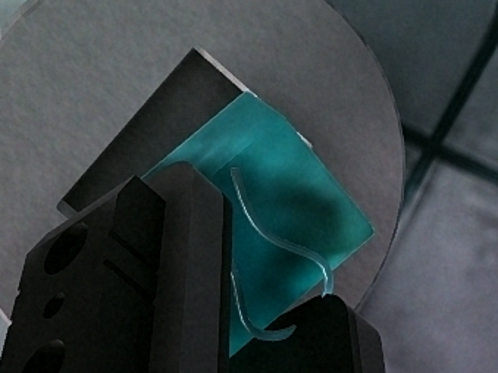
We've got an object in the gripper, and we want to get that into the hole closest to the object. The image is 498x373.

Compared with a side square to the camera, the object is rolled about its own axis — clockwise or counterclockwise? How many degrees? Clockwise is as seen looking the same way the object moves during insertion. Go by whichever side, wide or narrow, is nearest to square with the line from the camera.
3° clockwise

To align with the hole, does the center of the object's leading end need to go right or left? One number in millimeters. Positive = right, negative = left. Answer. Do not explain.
-1.3

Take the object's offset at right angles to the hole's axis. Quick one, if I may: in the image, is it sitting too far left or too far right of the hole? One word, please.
right

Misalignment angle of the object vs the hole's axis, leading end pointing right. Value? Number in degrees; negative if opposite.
-7

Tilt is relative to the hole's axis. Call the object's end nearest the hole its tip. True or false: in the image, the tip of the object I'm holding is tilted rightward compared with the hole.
False

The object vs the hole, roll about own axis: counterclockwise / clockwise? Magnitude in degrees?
10° clockwise

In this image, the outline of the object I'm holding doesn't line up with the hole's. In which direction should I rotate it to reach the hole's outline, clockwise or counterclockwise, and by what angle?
Counterclockwise, 10°.

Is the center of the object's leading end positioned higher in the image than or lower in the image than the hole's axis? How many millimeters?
1.8 mm lower

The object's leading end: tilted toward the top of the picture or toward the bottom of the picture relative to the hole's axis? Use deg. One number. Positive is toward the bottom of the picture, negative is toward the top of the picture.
-7

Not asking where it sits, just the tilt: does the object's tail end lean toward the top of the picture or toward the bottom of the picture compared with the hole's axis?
down
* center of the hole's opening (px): (185, 176)
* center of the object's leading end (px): (206, 202)
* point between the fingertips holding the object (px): (219, 320)
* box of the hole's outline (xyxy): [54, 43, 314, 308]
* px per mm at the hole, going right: 6.7

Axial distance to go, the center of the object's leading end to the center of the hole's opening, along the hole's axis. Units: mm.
Unclear when looking along the axis: about 0 to 17 mm. A side view would help.
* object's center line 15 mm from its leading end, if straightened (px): (228, 228)
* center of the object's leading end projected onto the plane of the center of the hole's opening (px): (194, 188)
